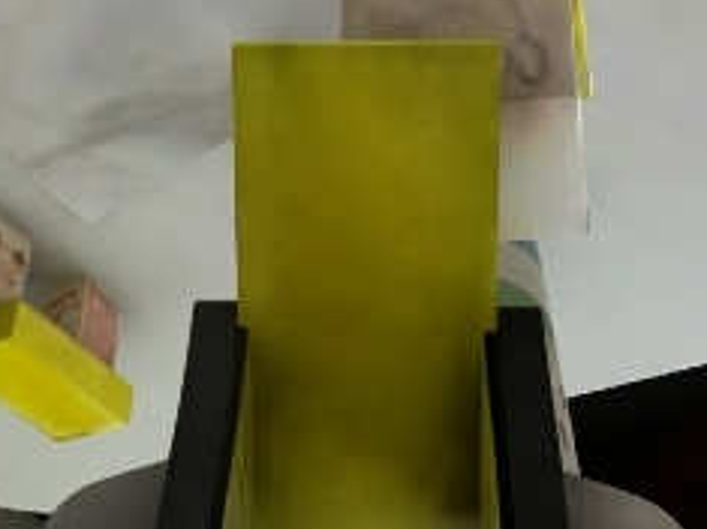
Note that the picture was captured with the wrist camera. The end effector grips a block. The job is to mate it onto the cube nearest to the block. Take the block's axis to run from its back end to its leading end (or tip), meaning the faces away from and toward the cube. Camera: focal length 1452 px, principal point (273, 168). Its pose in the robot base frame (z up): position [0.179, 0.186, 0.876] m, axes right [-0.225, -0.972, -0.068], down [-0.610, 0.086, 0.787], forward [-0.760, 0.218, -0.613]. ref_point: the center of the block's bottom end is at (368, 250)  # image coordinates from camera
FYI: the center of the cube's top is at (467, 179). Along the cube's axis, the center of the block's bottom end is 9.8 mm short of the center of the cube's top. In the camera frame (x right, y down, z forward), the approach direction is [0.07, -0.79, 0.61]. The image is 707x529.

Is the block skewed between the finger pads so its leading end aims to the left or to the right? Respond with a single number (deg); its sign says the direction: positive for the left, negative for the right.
0
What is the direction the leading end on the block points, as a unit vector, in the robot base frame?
[-0.24, 0.05, -0.97]
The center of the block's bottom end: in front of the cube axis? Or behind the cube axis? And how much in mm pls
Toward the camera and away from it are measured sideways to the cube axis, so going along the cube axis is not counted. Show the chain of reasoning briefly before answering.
Leading end at (368, 250), cube at (467, 179)
Gap along the axis ≈ 9.8 mm
Pushed straight on, it lands at (370, 186)
Its miss has a component of 7.0 px away from the viewer
Scale that way ≈ 4.88 px/mm
Offset = 7.0 / 4.88 = 1.4 mm
So: behind, 1.4 mm
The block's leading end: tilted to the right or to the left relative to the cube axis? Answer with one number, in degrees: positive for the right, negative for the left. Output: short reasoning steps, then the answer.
Leading end at (368, 250)
20 mm back along its center line: (365, 369)
If it were straight, that would be at (363, 395)
The difference has a component of 3.1 px to the right
At about 8.97 px/mm, that's 3.1 / 8.97 = 0.3 mm
Its back end leans asin(0.3 / 20) = 1° that way, so its leading end points to the left
So: -1
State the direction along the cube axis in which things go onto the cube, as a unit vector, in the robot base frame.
[0.00, 0.00, -1.00]
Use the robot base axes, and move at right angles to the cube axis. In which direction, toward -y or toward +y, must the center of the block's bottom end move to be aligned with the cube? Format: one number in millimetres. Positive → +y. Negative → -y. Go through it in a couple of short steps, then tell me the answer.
Move to the right ≈ 12.1 mm, along [-0.15, -0.99, 0.00]
Move away from the viewer ≈ -1.4 mm, along [-0.99, 0.15, 0.00]
y: 12.1 × -0.99 + -1.4 × 0.15 = -12.2 mm
So: -12.2
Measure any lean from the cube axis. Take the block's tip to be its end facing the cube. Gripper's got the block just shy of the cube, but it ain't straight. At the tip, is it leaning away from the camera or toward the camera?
Away
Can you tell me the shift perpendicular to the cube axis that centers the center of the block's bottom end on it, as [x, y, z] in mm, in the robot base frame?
[-0.4, -12.2, 0.0]
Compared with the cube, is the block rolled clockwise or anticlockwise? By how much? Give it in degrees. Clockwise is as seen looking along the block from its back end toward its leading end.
clockwise, 9°
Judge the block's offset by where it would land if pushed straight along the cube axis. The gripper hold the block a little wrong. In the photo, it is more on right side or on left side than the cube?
Left side
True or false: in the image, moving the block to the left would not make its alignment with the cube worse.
False
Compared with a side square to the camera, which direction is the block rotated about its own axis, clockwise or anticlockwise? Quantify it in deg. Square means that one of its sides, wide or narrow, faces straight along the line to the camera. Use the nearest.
anticlockwise, 2°
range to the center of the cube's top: 18.1 cm
